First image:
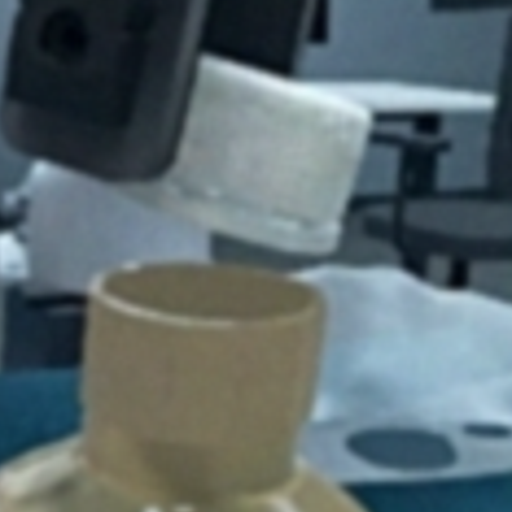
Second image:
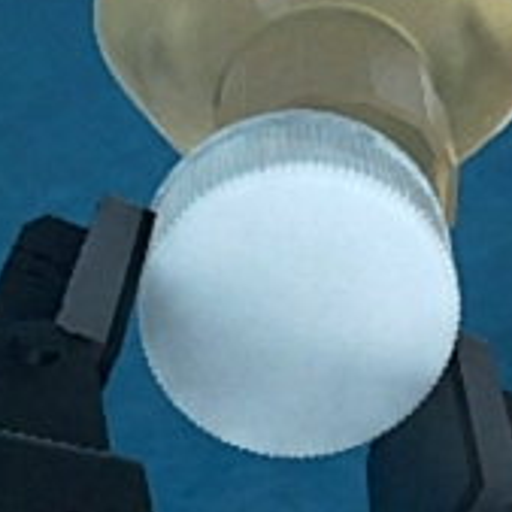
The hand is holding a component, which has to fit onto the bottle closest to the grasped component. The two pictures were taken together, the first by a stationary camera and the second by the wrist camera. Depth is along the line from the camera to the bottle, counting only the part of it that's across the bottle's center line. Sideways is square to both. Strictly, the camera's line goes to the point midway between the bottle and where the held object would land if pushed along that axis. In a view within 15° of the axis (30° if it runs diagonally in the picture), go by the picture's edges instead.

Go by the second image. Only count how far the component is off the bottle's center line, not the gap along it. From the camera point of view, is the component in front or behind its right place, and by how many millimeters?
Behind, 1.0 mm
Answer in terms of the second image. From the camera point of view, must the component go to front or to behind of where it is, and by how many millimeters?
To front, 1.0 mm
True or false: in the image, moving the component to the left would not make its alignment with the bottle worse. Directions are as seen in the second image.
False
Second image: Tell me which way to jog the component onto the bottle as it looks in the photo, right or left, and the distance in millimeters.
Right, 5.4 millimeters
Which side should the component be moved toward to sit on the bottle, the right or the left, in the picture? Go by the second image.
right
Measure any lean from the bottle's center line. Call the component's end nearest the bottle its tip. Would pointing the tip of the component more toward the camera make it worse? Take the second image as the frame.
No
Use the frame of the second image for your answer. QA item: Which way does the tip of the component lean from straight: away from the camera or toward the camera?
The tip leans 15° away from the camera.
